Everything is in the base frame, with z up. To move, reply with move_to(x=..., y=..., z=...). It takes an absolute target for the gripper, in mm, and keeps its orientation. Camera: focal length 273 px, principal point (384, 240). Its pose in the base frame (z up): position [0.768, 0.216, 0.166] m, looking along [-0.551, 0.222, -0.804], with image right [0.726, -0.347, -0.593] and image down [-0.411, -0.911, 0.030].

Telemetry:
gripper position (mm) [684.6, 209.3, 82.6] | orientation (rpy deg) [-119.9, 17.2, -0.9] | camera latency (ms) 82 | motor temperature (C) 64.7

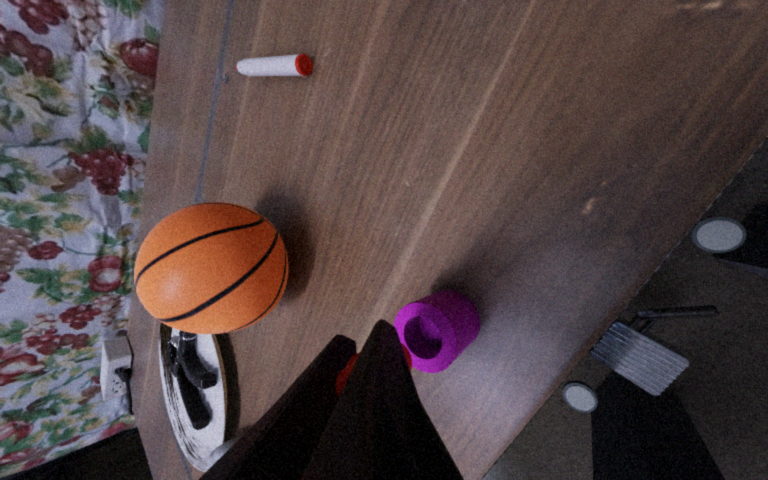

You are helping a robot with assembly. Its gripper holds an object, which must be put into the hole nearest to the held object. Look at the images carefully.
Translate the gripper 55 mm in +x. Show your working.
Now at [684.6, 209.3, 82.6]
Move by [55.0, 0.0, 0.0]
x: 684.6 + 55.0 = 739.6
y: 209.3 + 0.0 = 209.3
z: 82.6 + 0.0 = 82.6
Answer: move_to(x=739.6, y=209.3, z=82.6)
